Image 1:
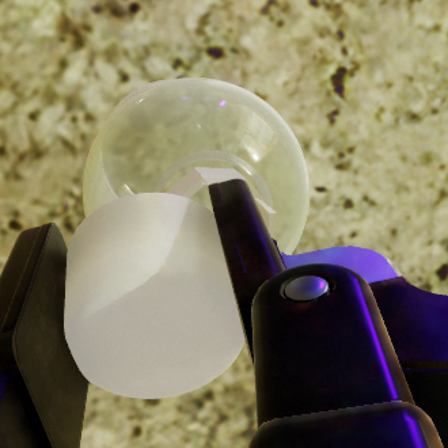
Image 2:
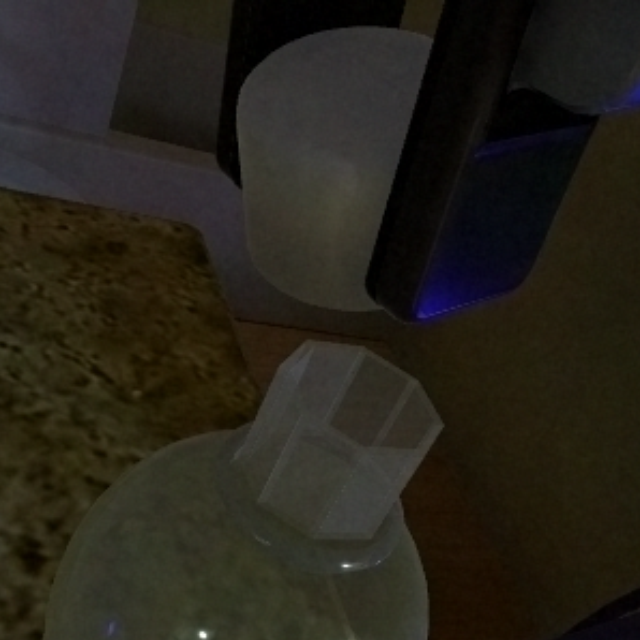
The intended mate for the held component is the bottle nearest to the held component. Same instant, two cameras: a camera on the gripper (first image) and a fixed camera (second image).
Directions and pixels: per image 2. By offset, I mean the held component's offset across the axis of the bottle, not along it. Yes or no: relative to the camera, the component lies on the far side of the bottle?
Yes

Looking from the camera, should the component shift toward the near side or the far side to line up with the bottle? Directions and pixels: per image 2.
Near side

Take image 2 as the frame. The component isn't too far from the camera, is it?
Yes, it is.

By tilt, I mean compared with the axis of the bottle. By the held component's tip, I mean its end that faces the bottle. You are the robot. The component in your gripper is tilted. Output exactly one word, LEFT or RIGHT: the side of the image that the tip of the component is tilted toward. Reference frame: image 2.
RIGHT

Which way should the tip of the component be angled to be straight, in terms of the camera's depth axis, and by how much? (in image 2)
Toward the camera, 18°

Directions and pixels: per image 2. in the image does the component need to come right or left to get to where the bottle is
right

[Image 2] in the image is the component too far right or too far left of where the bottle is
too far left

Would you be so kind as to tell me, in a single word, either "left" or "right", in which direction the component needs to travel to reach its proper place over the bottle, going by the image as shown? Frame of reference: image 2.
right
